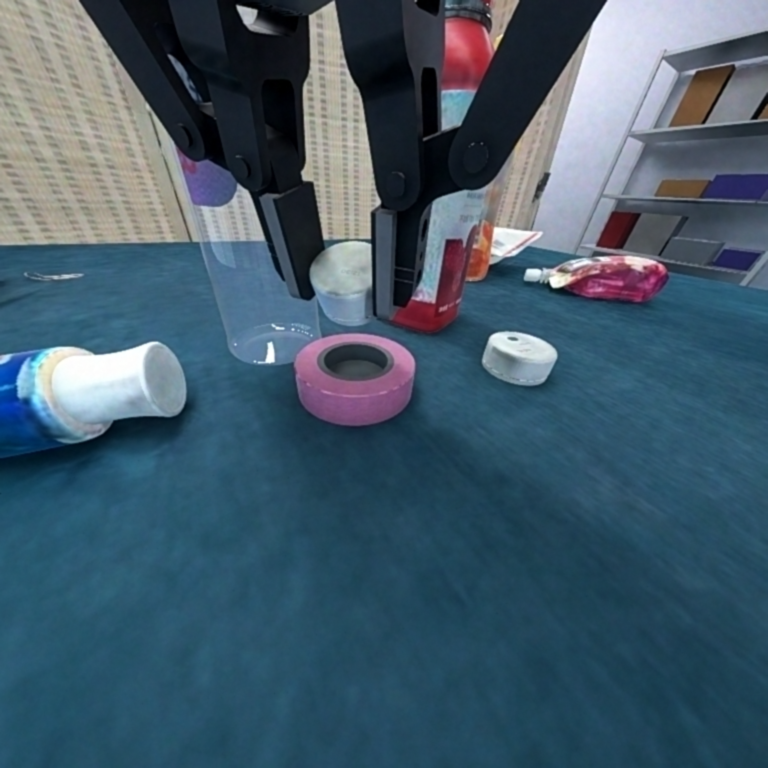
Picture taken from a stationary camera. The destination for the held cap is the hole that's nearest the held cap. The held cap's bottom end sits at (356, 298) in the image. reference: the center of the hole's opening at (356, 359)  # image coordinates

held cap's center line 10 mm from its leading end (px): (351, 281)
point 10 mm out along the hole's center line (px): (356, 341)
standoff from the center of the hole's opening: 31.4 mm
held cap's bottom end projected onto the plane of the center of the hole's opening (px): (356, 358)
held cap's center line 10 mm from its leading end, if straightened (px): (356, 275)
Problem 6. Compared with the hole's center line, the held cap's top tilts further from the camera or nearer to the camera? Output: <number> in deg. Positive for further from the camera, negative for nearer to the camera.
-28
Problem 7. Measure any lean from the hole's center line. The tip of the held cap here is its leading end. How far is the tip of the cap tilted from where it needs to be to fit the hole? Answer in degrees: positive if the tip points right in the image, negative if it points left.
+10°
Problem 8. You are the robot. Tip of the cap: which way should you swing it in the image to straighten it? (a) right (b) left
b
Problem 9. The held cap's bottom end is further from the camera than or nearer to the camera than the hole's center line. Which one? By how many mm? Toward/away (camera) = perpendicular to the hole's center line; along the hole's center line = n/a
further, 0.5 mm
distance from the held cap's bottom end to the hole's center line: 0.5 mm
